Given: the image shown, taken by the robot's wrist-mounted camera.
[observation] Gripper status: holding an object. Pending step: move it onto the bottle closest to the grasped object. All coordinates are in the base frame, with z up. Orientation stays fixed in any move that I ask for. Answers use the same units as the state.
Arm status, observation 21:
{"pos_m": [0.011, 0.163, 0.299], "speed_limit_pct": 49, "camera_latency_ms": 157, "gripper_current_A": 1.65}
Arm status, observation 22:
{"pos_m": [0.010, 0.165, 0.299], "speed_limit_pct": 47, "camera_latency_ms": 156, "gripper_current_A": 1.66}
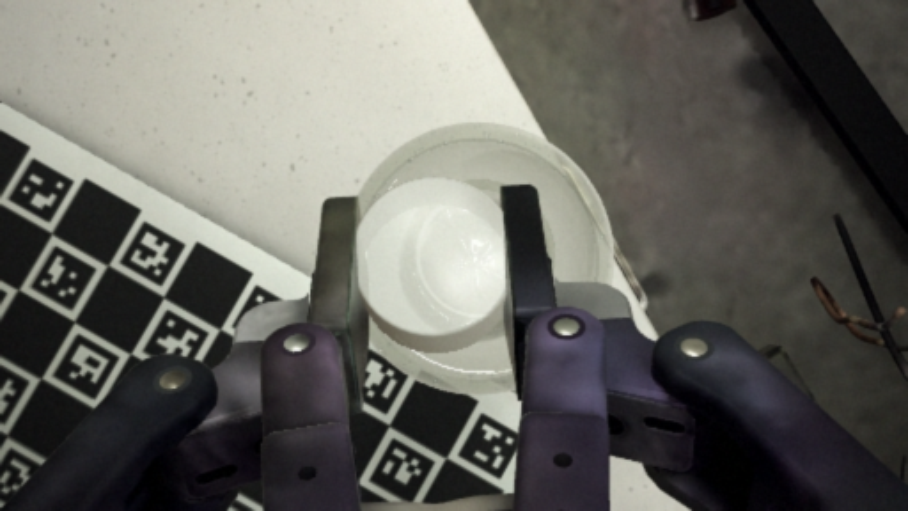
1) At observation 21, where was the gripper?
[0.011, 0.163, 0.299]

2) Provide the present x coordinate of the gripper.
0.010 m
